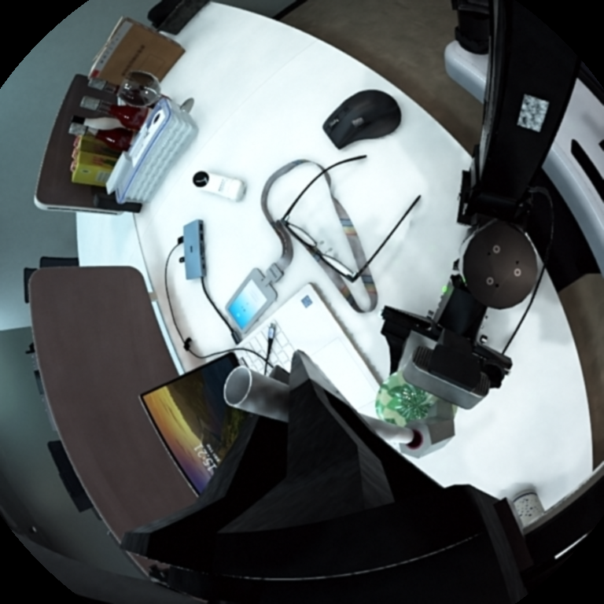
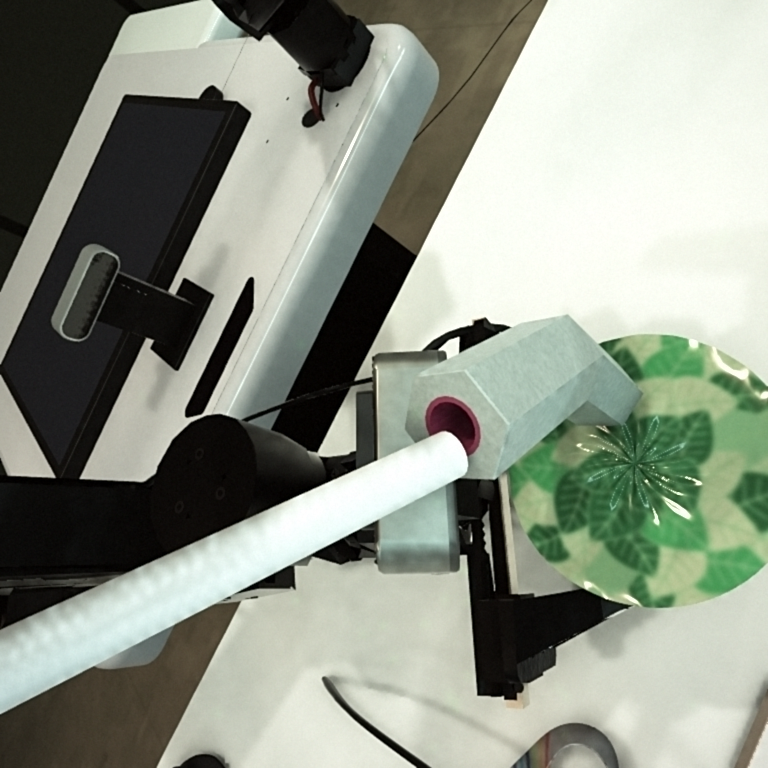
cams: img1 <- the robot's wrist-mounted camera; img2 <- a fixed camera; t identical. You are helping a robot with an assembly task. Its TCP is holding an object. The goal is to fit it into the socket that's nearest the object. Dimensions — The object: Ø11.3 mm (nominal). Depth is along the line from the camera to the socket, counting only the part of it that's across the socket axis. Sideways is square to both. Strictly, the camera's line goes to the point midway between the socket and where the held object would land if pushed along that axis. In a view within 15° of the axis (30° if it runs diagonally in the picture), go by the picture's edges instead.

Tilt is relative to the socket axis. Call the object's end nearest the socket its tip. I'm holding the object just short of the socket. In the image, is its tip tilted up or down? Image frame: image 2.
Down

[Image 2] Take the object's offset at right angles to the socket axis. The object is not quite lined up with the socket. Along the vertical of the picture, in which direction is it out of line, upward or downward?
Downward

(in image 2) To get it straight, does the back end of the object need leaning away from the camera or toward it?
Toward the camera

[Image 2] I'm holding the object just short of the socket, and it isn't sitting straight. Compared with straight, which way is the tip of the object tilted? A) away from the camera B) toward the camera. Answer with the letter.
B
